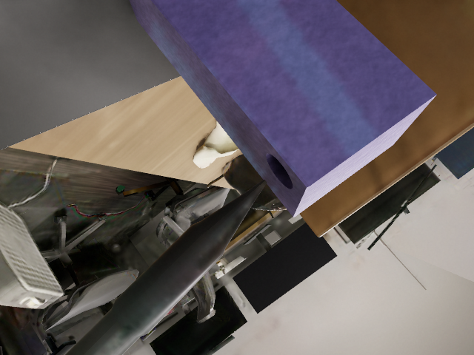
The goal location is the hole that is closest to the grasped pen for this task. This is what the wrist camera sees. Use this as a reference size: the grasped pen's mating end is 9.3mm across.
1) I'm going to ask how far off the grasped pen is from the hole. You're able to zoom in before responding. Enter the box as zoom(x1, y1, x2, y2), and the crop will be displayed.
zoom(160, 120, 350, 310)
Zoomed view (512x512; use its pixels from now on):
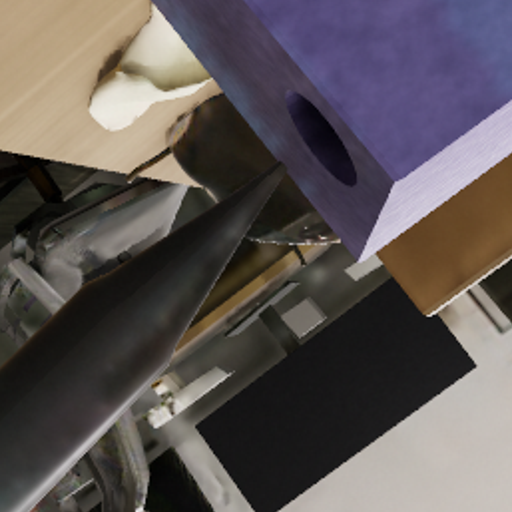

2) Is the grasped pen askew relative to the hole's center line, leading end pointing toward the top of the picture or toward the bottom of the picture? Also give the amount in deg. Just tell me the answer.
10 deg up

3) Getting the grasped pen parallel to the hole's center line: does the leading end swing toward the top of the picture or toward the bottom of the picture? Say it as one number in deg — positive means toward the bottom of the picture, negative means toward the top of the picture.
10

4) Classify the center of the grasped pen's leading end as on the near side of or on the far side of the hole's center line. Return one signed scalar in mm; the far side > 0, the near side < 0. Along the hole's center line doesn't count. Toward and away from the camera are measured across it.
6

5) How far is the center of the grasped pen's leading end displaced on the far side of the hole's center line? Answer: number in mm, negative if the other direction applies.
6
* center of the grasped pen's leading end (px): [283, 165]
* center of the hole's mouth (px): [320, 138]
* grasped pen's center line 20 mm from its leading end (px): [134, 316]
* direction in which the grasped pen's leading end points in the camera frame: [0.70, -0.70, 0.15]
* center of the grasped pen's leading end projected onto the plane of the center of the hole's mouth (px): [307, 148]
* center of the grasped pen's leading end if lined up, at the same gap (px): [295, 156]
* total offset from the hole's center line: 6 mm
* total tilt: 10 deg
